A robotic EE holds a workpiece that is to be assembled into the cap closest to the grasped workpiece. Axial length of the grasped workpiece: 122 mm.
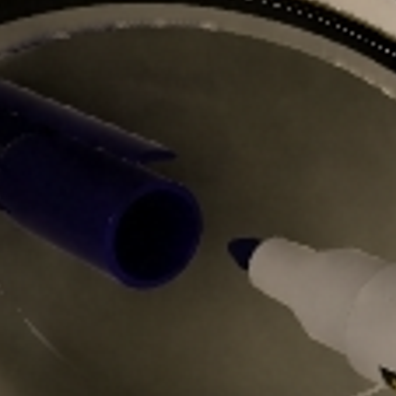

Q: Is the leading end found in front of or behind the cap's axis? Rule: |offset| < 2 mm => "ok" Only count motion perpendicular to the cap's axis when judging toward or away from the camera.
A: In front

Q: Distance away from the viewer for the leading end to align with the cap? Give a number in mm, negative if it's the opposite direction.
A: 5
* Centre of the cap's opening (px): (155, 235)
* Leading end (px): (231, 245)
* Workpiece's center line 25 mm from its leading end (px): (370, 310)
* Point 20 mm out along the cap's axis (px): (255, 284)
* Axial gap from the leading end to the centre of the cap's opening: 19 mm
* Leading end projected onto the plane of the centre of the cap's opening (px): (137, 199)
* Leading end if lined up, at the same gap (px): (248, 281)
